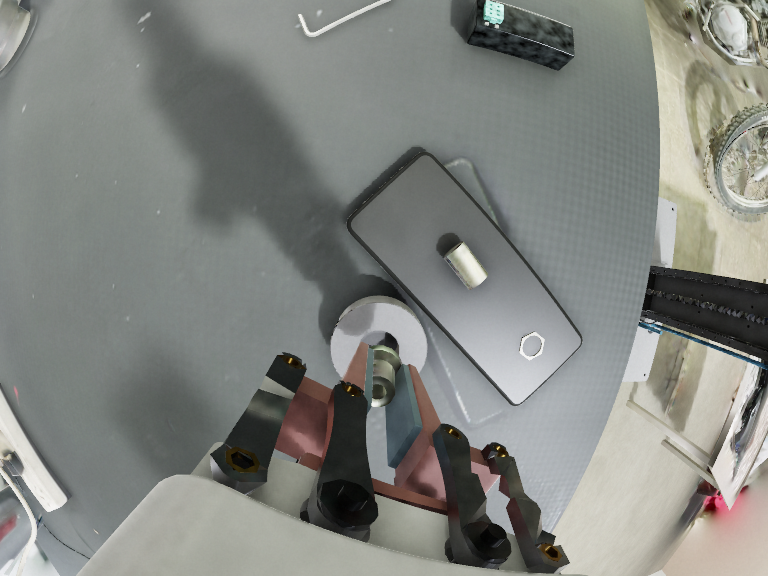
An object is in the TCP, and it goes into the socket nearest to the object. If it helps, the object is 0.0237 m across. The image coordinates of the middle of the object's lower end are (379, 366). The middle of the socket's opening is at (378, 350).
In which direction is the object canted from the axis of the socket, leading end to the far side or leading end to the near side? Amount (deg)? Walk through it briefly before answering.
If it were straight, the object would be seen about 21° from end-on
It's seen about 25° from end-on
Its rear end leans 25 - 21 = 4° to the far side, so its leading end points to the near side
Final answer: 4° to the near side

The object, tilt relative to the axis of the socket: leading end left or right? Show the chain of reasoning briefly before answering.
Leading end at (379, 366)
20 mm back along its center line: (377, 384)
If it were straight, that would be at (379, 382)
The difference has a component of 2.3 px left
At about 2.19 px/mm, that's 2.3 / 2.19 = 1.1 mm
Its rear end leans asin(1.1 / 20) = 3° that way, so its leading end points right
Final answer: right

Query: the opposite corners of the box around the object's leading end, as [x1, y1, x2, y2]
[355, 345, 402, 387]

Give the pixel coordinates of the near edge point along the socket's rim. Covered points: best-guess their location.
(378, 330)

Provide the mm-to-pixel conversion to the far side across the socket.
1.6

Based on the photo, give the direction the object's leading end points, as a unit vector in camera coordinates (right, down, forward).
[0.03, -0.19, 0.98]

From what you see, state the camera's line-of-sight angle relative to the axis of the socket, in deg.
19

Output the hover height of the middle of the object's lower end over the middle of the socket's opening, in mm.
31.2

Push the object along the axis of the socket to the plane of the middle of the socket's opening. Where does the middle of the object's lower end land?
(378, 347)

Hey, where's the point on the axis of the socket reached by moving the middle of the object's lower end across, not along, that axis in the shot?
(379, 369)
